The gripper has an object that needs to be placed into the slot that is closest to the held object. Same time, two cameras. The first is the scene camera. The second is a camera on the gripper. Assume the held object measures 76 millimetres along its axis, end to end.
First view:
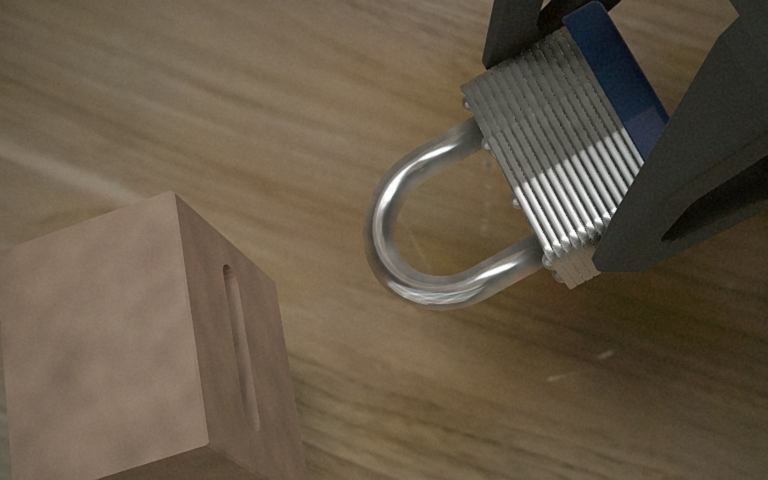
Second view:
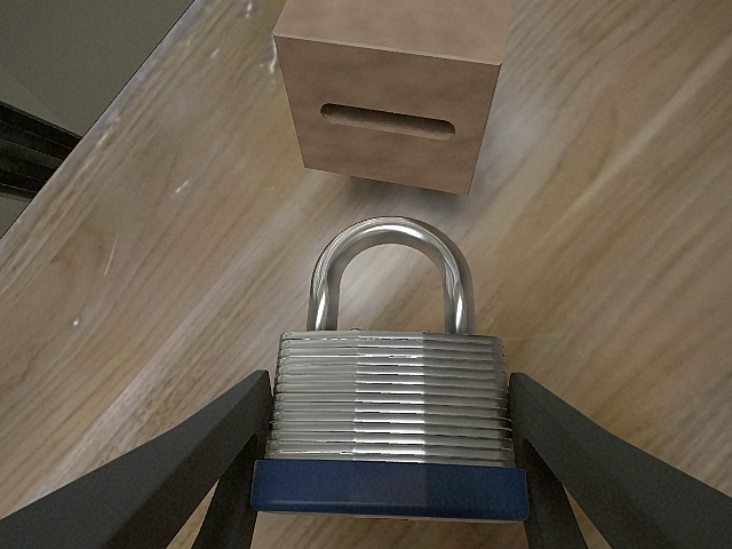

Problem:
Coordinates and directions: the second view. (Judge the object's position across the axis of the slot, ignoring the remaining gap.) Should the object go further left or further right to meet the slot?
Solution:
left

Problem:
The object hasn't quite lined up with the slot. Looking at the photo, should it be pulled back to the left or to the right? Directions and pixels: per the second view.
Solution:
It should be pulled back to the left.

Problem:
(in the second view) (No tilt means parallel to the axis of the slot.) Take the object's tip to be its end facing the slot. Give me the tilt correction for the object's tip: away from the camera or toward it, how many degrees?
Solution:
Toward the camera, 3°

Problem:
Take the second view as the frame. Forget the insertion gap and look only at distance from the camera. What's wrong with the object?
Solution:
Too close to the camera.

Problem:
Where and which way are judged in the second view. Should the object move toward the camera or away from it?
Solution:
away

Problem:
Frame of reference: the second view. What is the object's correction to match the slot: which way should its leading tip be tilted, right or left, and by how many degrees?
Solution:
Right, 11 degrees

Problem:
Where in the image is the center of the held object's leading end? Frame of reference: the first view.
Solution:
(369, 266)

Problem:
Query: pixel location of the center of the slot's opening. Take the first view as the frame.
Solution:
(241, 346)

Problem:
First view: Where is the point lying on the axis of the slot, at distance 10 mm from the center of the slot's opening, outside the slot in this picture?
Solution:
(279, 334)

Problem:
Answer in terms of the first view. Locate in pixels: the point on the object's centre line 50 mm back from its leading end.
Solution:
(560, 160)

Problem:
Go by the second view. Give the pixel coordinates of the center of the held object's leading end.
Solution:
(392, 218)

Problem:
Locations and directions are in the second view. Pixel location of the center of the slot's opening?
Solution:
(386, 121)

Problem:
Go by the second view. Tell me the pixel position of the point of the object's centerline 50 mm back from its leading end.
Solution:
(389, 397)

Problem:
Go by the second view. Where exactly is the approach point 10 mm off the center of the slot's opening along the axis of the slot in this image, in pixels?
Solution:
(379, 146)

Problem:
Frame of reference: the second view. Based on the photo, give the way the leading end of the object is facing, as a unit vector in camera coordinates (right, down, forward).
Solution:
[0.04, -0.89, 0.46]

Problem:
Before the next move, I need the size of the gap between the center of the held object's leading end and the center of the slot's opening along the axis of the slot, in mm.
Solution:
34.5 mm

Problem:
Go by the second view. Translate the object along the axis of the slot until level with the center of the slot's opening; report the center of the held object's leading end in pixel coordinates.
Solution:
(415, 125)

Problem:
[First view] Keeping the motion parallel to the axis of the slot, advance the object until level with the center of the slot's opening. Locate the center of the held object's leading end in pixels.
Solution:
(235, 311)

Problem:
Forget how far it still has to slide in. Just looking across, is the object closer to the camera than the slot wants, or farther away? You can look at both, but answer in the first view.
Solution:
farther away

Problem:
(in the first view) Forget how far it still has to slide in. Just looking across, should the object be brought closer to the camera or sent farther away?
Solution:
closer

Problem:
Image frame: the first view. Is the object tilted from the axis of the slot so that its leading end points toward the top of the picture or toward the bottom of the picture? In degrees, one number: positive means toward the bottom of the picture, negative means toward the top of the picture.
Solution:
11

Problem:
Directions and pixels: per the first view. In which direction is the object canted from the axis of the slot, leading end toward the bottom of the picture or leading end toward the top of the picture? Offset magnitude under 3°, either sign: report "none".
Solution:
down

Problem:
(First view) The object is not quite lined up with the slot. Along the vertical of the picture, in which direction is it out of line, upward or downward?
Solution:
Upward
